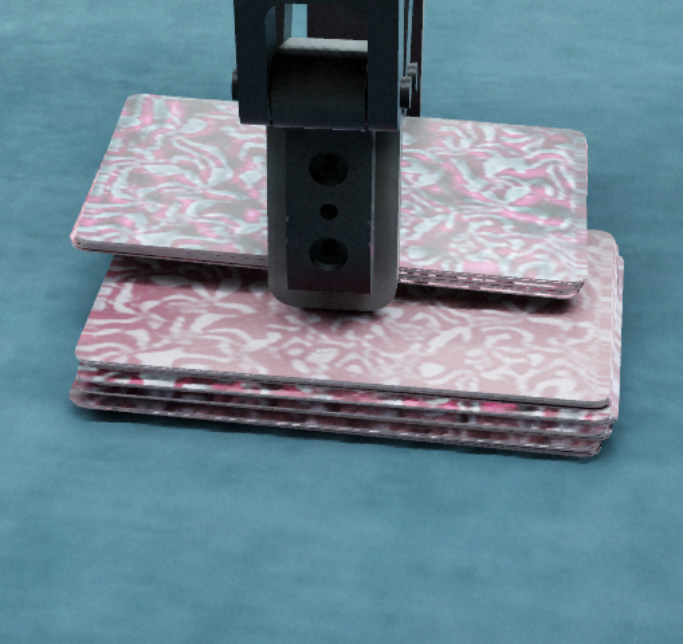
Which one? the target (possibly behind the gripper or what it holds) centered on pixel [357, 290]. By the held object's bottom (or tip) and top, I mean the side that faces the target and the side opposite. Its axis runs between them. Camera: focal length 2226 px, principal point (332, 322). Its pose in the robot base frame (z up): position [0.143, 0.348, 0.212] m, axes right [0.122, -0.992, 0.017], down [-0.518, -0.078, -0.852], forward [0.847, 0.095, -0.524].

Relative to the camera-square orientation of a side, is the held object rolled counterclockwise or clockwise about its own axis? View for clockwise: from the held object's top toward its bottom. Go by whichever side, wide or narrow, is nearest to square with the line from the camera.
clockwise

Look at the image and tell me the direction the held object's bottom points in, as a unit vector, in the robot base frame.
[0.01, 0.03, -1.00]

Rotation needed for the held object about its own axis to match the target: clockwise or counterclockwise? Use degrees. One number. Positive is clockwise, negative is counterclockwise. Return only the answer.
1

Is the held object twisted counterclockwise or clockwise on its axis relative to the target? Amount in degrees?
1° counterclockwise

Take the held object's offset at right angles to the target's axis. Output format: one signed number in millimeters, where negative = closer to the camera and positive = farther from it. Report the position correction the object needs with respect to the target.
-25.6

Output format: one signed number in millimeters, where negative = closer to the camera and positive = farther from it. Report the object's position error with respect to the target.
25.6

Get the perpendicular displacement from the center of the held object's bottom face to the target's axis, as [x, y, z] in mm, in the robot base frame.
[-25.1, -6.4, 0.0]

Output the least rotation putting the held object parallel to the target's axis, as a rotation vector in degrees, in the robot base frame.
[-2, 0, 0]

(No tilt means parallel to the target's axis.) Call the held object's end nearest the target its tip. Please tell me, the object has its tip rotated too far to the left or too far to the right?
Too far to the left.

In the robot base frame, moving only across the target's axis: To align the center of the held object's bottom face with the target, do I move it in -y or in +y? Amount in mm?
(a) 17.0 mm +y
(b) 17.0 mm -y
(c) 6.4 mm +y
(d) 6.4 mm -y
d

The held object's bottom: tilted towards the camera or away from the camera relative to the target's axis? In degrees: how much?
1° away

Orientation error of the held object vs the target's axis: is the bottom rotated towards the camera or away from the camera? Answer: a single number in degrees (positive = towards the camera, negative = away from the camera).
-1
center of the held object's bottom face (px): (339, 195)
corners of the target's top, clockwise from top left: (137, 193), (617, 228), (612, 404), (68, 359)
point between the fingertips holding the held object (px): (350, 194)
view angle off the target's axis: 59°
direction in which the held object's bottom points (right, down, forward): [-0.05, 0.85, 0.53]
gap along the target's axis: 5.2 mm
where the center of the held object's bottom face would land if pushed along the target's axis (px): (338, 219)
